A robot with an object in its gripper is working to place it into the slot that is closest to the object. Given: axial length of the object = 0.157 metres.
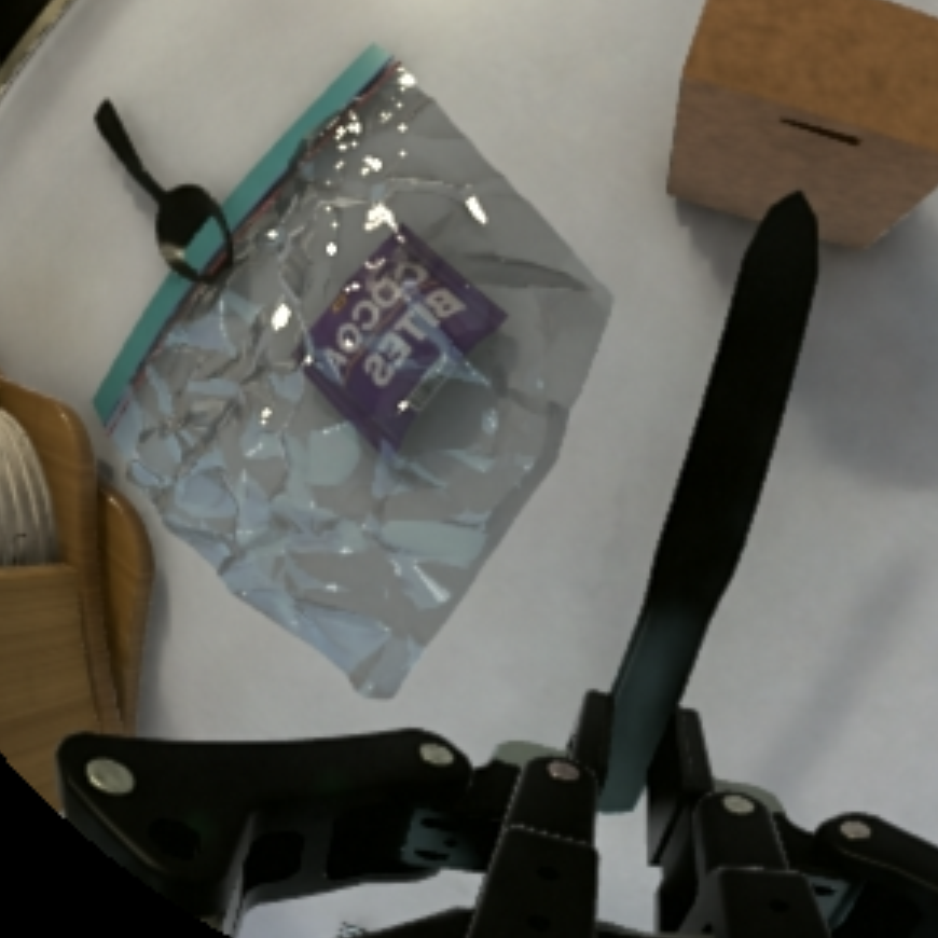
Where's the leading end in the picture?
[799, 189]

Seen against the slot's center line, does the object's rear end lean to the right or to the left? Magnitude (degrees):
Left, 1°

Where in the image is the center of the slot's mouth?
[820, 132]

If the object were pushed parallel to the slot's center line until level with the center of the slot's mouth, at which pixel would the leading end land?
[814, 114]

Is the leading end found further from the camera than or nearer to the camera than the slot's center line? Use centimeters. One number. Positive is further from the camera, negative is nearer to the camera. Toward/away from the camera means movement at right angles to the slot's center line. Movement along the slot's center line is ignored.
-0.70

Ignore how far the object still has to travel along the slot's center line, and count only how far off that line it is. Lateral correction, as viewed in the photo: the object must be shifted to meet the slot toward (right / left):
Right

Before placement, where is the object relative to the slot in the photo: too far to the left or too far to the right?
It's too far to the left.

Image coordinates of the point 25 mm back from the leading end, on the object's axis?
[769, 309]

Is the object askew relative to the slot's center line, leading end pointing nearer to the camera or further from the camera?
Nearer

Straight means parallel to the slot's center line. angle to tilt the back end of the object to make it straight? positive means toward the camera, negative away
+10°
